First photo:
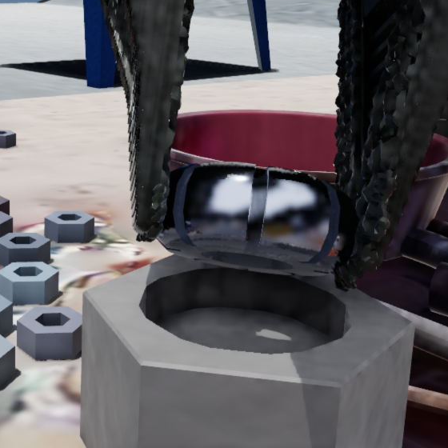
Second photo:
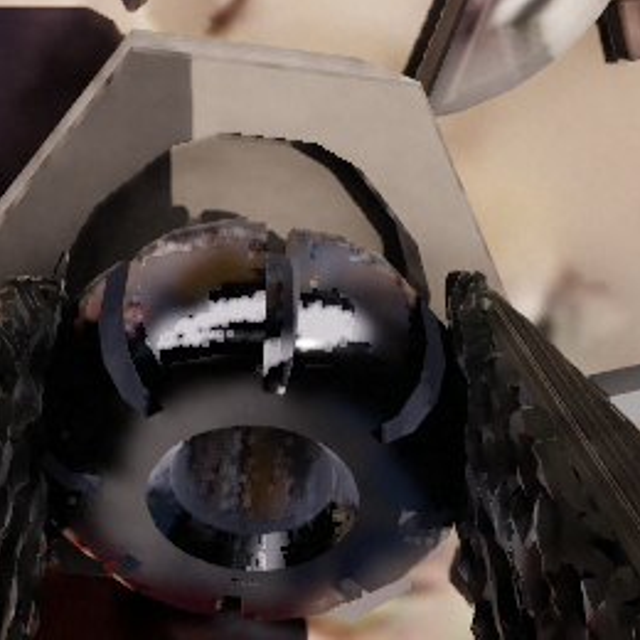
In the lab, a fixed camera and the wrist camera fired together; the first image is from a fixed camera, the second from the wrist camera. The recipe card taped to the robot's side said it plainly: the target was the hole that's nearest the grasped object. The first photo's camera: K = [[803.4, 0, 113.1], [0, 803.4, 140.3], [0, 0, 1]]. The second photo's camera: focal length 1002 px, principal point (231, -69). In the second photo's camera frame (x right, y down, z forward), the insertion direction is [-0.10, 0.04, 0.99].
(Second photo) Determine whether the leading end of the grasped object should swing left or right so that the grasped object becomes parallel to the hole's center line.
left
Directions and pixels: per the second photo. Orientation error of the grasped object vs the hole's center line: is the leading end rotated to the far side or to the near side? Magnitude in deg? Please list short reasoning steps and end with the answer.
Leading end at (254, 356)
10 mm back along its center line: (252, 444)
If it were straight, that would be at (267, 399)
The difference has a component of 43.3 px to the far side
At about 11.24 px/mm, that's 43.3 / 11.24 = 3.9 mm
Its tail end leans asin(3.9 / 10) = 23° that way, so its leading end points to the near side
Final answer: near side, 23°
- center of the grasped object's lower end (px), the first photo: (246, 260)
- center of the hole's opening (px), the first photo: (243, 305)
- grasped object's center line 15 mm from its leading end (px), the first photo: (256, 185)
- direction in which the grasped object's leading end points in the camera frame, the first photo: [-0.16, 0.96, -0.25]
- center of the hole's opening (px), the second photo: (245, 322)
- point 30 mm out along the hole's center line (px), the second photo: (287, 457)
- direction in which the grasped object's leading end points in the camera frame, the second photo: [0.03, -0.41, 0.91]
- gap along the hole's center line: 9.3 mm
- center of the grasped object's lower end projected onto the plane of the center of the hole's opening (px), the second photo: (244, 323)
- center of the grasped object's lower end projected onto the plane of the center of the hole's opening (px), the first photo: (243, 305)
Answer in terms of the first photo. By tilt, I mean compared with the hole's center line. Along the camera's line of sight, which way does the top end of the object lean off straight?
Away from the camera
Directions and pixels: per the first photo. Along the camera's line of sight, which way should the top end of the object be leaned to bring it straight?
Toward the camera
